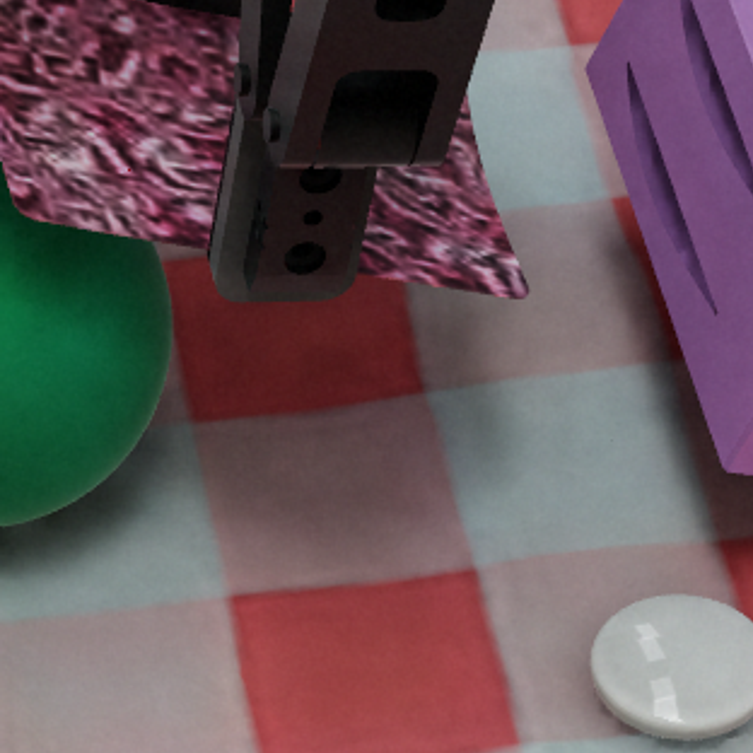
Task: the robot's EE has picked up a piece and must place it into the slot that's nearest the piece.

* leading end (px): x=493, y=184
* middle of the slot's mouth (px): x=664, y=197
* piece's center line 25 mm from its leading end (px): x=352, y=160
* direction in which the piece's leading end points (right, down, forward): [0.87, 0.14, 0.47]
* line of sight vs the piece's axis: 65.3°
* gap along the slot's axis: 29.3 mm
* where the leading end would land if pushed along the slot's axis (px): x=653, y=207
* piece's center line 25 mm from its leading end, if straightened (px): x=352, y=163
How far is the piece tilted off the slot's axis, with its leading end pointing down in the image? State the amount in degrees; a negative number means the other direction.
+1.3
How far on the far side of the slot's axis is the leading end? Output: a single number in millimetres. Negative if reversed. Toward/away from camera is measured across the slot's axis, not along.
+3.3
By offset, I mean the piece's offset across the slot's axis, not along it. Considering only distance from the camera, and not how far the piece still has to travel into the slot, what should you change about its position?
Move it closer to the camera
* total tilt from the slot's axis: 1.4°
